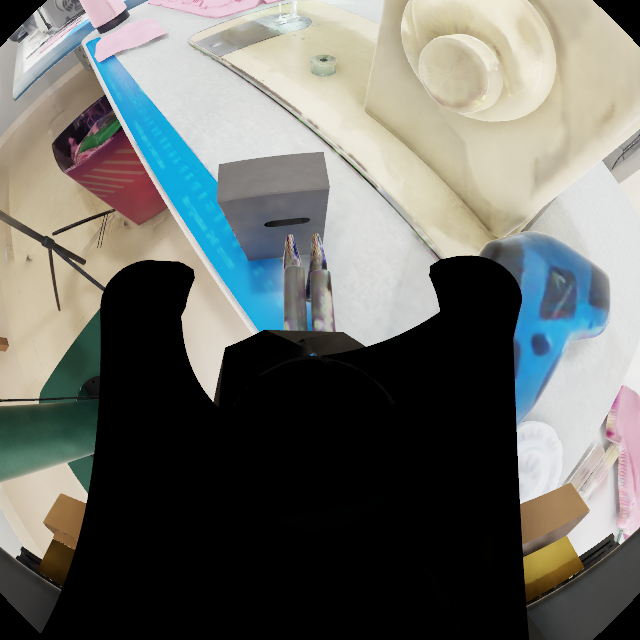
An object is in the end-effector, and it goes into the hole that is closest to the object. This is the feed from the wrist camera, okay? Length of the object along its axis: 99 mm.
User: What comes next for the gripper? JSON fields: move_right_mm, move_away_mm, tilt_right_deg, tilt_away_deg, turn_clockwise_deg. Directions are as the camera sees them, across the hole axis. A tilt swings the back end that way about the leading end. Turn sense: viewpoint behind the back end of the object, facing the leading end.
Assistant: {"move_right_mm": -5.6, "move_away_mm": 0.1, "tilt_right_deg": 4, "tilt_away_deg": 10, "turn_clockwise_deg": 0}
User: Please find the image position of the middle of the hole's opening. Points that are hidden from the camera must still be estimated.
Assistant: [287, 222]
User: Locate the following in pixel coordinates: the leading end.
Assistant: [302, 234]
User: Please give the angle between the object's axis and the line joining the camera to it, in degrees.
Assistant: 53.5
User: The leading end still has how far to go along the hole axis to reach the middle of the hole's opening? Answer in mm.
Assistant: 6 mm
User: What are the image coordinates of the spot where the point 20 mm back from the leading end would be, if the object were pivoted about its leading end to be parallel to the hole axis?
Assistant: [308, 282]
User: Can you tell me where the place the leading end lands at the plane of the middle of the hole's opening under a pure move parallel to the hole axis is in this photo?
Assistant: [301, 220]
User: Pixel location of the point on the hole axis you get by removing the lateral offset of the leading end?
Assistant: [288, 235]
